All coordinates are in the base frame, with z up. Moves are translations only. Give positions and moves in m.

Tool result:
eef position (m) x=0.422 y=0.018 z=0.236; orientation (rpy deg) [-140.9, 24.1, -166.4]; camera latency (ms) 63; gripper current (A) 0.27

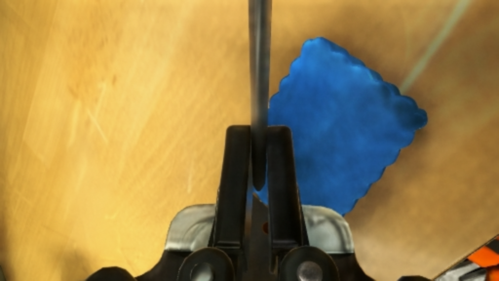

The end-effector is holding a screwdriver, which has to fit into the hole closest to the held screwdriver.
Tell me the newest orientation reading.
[-140.9, 24.1, -166.4]
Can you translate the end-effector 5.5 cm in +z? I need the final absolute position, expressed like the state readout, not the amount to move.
x=0.422 y=0.018 z=0.291
